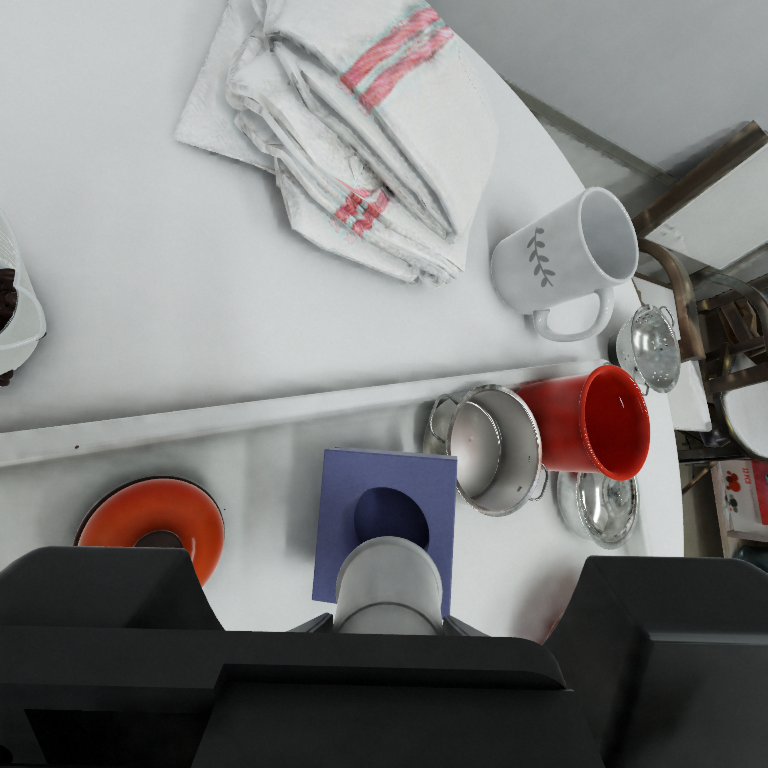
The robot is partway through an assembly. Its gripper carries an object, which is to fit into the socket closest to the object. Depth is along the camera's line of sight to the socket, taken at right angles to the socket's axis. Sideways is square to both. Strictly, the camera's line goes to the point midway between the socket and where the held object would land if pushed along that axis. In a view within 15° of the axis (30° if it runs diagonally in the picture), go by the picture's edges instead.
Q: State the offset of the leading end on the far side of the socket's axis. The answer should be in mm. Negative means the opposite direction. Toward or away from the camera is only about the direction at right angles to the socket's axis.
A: 7.1
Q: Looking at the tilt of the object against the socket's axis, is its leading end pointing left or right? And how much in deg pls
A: 9° left
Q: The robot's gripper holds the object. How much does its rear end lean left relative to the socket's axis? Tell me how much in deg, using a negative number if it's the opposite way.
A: -9
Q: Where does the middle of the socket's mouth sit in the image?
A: x=382, y=535
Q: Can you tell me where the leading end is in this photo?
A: x=389, y=588
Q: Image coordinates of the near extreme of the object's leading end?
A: x=414, y=542
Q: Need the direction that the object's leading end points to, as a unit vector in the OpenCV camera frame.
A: [0.02, 0.05, 1.00]
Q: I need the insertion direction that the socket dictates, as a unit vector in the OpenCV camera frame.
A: [0.17, 0.12, 0.98]
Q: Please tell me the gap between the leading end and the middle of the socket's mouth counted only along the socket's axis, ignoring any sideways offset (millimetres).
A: 37.4
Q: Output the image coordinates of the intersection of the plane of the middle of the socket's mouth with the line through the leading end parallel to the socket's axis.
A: x=400, y=562
